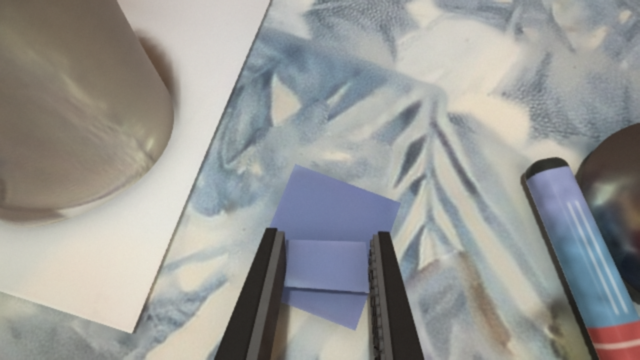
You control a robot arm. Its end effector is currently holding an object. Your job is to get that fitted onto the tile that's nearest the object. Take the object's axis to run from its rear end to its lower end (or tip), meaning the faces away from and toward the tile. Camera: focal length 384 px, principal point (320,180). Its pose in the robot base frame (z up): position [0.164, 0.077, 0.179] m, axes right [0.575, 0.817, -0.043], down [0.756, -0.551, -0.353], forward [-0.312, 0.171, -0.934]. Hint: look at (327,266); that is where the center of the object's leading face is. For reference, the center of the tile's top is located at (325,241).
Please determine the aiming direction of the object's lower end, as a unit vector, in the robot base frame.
[-0.02, 0.01, -1.00]
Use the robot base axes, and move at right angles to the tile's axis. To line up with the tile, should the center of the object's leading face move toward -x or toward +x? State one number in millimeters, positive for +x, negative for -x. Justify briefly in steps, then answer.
Move to the right ≈ -1.3 mm, along [0.58, 0.82, 0.00]
Move toward the bottom of the picture ≈ -12.5 mm, along [0.82, -0.58, 0.00]
x: -1.3 × 0.58 + -12.5 × 0.82 = -11.0 mm
Answer: -11.0
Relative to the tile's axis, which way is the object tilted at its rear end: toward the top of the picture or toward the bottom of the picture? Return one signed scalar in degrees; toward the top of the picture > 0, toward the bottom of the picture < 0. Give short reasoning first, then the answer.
Lower end at (327,266)
10 mm back along its center line: (327,263)
If it were straight, that would be at (327,262)
The difference has a component of 0.5 px toward the bottom of the picture
At about 2.53 px/mm, that's 0.5 / 2.53 = 0.2 mm
Its rear end leans asin(0.2 / 10) = 1° that way, so its lower end points toward the top of the picture
Answer: -1
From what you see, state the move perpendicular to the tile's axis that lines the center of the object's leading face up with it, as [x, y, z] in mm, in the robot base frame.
[-10.9, 6.1, 0.0]
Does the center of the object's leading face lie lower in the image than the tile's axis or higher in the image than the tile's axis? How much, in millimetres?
Lower, 12.5 mm
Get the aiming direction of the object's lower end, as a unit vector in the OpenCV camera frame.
[0.04, 0.33, 0.94]
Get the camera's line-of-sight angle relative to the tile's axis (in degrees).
12 degrees
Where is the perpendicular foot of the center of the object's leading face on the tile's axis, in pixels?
(324,237)
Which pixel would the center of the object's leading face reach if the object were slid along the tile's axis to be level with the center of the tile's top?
(328,269)
